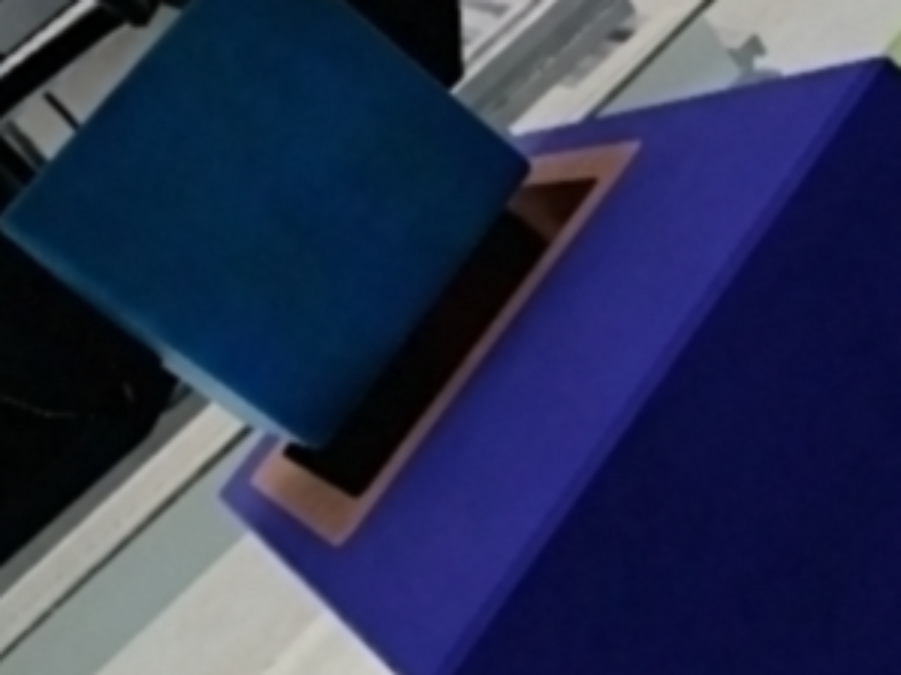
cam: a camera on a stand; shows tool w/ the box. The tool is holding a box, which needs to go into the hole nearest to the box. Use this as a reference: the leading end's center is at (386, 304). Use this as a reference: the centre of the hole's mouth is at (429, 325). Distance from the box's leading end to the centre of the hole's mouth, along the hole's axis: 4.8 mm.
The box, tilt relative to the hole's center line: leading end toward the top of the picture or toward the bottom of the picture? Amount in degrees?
up, 0.2°
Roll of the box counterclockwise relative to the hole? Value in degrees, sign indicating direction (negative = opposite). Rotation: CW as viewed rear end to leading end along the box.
1.8
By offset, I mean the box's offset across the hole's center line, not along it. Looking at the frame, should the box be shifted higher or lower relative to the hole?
Higher
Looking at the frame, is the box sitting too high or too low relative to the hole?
Too low
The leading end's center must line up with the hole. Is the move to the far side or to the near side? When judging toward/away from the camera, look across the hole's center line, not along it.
far side
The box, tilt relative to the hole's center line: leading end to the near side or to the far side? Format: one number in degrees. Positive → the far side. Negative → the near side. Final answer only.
0.2
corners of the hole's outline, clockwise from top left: (484, 189), (603, 175), (356, 503), (279, 453)
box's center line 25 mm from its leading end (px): (155, 124)
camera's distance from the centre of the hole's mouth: 14.6 cm
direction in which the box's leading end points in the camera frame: [0.71, 0.62, 0.34]
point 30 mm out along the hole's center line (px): (160, 113)
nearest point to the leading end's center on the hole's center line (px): (389, 293)
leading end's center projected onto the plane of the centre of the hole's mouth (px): (427, 336)
